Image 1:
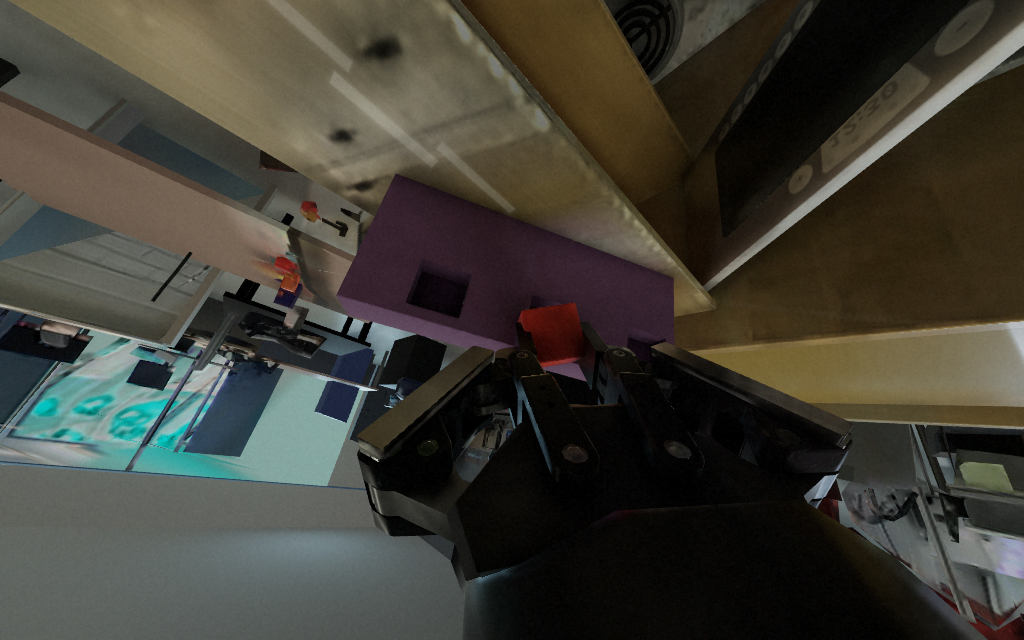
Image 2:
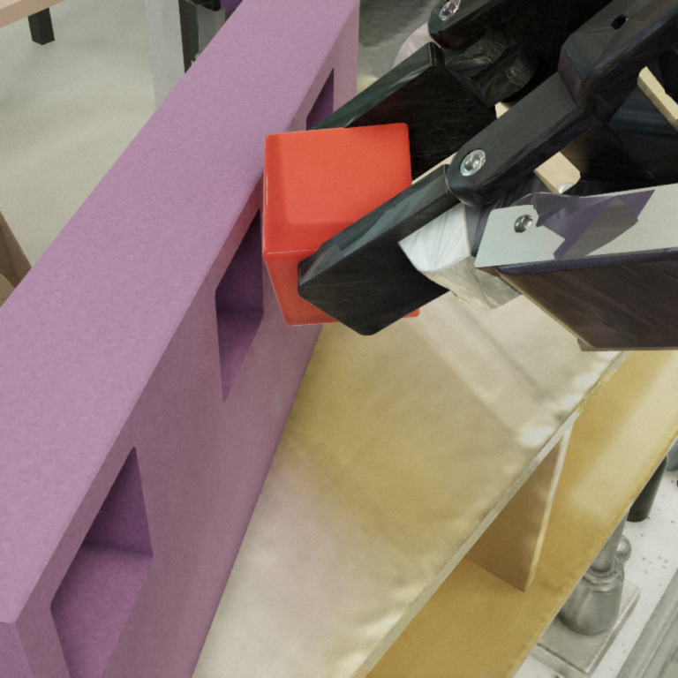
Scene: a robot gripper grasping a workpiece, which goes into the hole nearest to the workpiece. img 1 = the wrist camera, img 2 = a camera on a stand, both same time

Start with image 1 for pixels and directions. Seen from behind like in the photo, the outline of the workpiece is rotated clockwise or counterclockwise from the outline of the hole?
counterclockwise

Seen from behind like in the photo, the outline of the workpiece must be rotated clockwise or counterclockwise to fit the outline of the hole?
clockwise

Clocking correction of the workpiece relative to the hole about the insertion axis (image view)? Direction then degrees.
CW 22 deg

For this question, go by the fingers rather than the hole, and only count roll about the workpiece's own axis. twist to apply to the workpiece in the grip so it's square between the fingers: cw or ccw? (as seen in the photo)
cw

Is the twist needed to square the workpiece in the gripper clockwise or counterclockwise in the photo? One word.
clockwise

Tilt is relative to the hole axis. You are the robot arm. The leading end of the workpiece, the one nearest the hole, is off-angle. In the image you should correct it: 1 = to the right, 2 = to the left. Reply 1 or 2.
2

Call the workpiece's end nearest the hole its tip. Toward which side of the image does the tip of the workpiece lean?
Right

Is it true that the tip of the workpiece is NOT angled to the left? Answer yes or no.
yes

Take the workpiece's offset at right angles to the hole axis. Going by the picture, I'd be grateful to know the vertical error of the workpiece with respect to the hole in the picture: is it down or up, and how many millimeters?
Down, 16 mm

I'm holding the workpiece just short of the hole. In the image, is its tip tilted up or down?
Up

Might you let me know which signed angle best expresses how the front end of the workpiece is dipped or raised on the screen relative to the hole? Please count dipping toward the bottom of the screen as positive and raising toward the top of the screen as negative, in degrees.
-5°

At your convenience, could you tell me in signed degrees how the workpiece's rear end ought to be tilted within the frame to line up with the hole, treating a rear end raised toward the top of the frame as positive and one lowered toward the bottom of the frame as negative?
+5°

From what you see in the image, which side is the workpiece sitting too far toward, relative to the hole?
The left

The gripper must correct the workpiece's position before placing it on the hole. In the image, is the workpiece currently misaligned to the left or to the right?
To the left
